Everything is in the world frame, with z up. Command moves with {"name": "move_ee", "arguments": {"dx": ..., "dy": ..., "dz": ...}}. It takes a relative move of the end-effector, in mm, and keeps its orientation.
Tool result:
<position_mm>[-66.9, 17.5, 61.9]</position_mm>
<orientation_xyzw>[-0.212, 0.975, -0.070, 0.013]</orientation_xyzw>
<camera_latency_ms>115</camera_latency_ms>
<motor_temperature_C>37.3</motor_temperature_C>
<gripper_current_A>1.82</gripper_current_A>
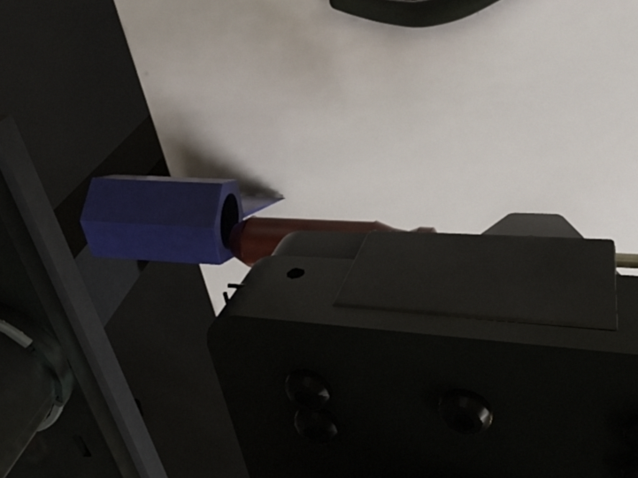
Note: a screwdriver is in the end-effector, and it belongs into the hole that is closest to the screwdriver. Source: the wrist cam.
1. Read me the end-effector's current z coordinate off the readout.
61.9 mm

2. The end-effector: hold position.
{"name": "move_ee", "arguments": {"dx": 0.0, "dy": 0.0, "dz": 0.0}}

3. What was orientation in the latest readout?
[-0.212, 0.975, -0.070, 0.013]
